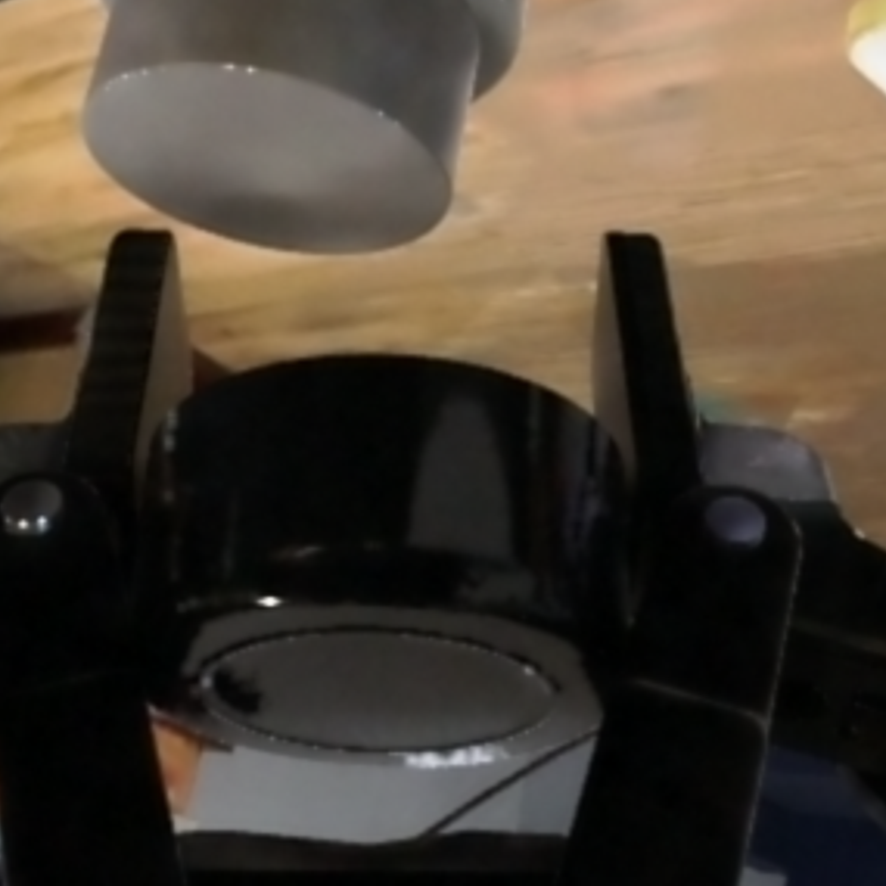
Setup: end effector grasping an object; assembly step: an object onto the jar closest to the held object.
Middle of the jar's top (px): [266, 171]
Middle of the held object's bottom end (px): [385, 474]
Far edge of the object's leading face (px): [360, 569]
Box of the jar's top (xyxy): [78, 64, 451, 256]
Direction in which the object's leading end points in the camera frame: [0.03, -0.84, 0.54]
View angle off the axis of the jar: 63.1°
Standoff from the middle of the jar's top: 30 mm
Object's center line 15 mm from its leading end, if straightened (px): [356, 630]
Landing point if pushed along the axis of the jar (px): [437, 198]

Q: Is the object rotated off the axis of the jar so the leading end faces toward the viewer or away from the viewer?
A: Away

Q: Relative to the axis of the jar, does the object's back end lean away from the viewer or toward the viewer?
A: Toward

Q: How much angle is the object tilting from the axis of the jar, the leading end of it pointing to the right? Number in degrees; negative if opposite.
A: -6.6

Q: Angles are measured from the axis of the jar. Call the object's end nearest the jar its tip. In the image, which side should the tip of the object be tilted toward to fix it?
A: Right
